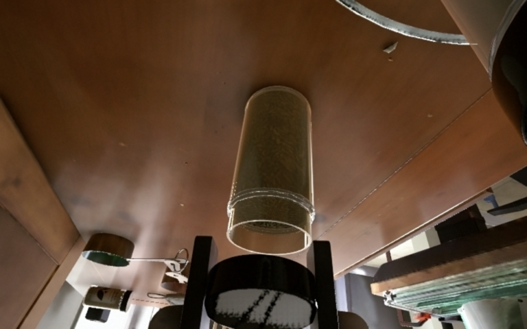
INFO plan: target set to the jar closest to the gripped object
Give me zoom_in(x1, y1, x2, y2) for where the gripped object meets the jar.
zoom_in(170, 139, 360, 329)
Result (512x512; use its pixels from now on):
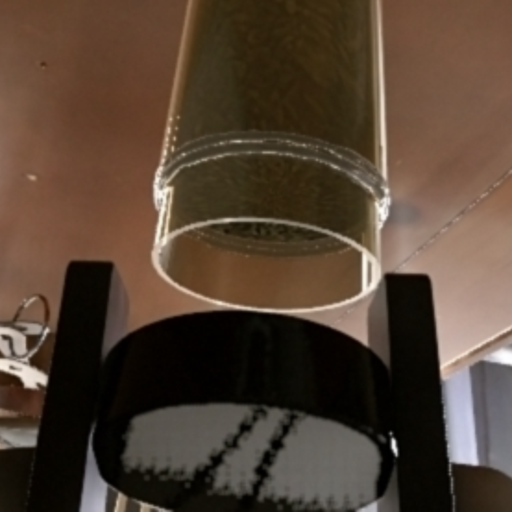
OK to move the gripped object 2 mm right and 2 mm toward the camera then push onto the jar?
Not yet. That move goes the wrong way. Swing the gripped object's tail end 11° away from the camera, pivoting on its leading end. Move the gripped object 2 mm right and 2 mm away from the camera. Then push it straight on.
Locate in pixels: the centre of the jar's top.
(265, 270)
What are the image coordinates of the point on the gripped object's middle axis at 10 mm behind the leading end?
(242, 453)
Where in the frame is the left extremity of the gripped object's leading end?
(103, 377)
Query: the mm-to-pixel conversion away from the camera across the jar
2.3
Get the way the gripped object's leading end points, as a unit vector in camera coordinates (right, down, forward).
[0.05, -0.66, 0.75]
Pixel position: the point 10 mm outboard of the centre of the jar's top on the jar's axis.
(261, 328)
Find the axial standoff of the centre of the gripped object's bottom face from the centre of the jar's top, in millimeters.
20 mm
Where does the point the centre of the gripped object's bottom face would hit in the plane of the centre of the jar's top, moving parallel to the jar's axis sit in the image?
(256, 265)
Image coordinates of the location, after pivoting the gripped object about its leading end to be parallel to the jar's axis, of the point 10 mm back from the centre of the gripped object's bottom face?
(241, 457)
